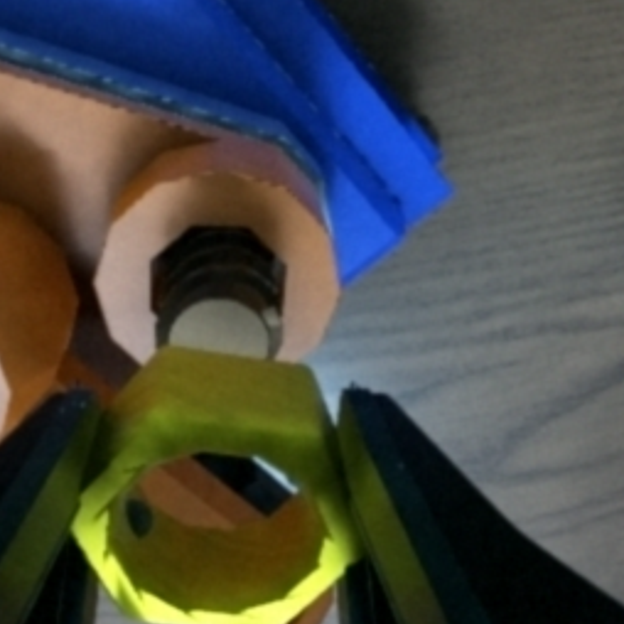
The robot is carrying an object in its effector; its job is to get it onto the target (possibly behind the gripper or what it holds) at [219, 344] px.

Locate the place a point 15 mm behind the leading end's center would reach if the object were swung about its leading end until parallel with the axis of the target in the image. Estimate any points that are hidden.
(218, 541)
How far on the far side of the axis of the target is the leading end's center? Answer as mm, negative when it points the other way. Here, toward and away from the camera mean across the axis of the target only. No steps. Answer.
0.1
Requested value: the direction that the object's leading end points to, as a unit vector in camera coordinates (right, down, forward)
[-0.03, -0.23, 0.97]
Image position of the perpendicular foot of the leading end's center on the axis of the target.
(219, 457)
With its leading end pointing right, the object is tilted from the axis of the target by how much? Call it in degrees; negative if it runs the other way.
1
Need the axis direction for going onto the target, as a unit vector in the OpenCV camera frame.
[-0.05, -0.30, 0.95]
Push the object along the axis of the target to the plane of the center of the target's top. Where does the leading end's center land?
(217, 344)
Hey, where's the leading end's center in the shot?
(218, 457)
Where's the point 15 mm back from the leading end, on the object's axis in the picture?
(215, 533)
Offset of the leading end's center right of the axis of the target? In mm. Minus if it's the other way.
-0.2
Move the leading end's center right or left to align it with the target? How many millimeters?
right, 0.2 mm
